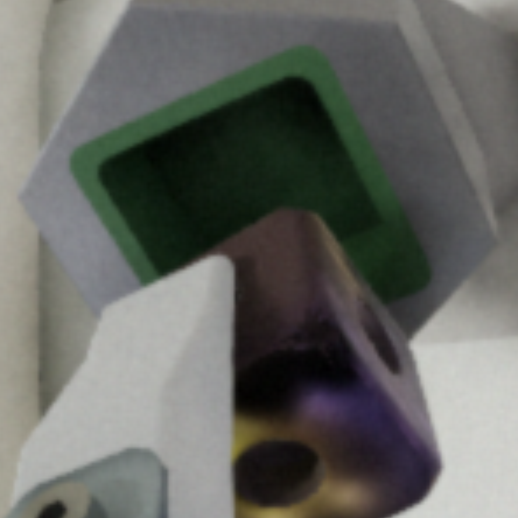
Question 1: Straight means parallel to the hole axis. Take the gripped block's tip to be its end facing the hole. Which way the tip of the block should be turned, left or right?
It should be turned to the right.

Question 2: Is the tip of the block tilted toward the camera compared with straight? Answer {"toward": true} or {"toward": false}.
{"toward": false}

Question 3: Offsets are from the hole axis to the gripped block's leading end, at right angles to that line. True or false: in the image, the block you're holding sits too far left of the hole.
False

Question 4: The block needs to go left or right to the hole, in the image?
Left

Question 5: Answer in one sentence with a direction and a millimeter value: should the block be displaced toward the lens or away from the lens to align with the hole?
It should be displaced 12 mm toward the lens.

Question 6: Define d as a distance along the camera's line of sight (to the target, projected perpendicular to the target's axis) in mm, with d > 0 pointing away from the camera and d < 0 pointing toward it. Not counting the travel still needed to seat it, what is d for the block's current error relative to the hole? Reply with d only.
12

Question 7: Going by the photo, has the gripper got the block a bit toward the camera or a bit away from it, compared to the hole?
A bit away from the camera, 12 mm.

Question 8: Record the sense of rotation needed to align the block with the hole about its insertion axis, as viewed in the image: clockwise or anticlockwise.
clockwise

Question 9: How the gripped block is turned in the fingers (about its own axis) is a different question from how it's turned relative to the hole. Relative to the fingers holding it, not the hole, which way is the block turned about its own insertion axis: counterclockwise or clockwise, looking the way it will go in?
Counterclockwise

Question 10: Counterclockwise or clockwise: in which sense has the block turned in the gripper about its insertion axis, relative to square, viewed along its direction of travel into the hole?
Counterclockwise

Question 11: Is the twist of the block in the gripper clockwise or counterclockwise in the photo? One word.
counterclockwise
